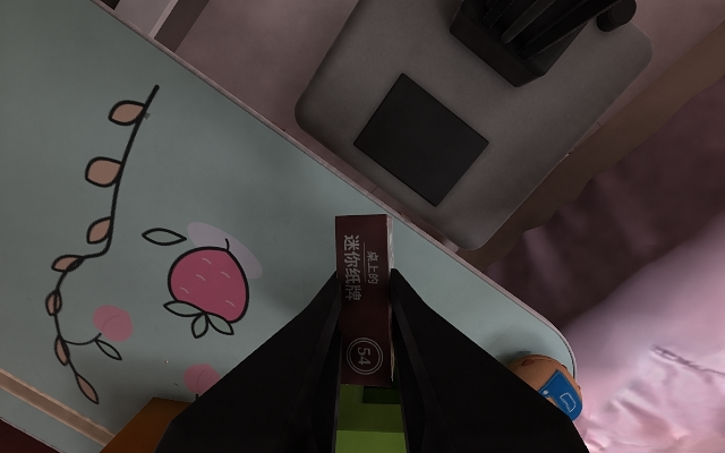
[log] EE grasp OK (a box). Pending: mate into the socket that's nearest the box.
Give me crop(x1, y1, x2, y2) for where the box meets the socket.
crop(160, 123, 490, 453)
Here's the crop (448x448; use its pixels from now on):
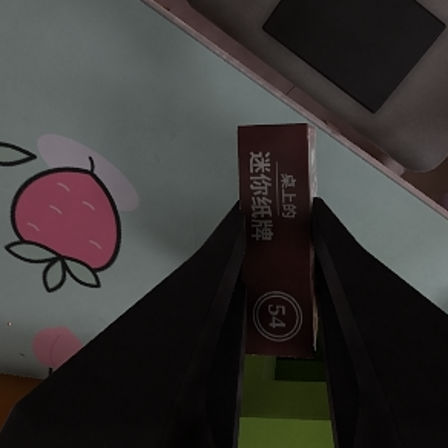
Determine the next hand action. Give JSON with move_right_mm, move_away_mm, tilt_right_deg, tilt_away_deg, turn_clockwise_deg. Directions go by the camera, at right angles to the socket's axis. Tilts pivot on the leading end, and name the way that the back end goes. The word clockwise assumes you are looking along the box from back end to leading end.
{"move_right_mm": 3.0, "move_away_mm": 27.3, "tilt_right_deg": -1, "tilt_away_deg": -14, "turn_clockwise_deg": -4}
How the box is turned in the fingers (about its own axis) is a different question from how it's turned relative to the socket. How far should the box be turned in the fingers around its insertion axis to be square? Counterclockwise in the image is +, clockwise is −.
8°
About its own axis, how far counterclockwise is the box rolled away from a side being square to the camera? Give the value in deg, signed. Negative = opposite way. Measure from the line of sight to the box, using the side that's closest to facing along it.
-8
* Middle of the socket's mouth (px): (296, 333)
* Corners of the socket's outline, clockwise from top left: (272, 296), (323, 297), (329, 382), (261, 380)
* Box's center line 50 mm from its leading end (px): (283, 162)
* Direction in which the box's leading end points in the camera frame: [0.03, 1.00, 0.01]
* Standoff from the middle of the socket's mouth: 28.4 mm
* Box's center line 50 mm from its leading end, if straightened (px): (281, 170)
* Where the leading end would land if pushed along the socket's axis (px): (291, 393)
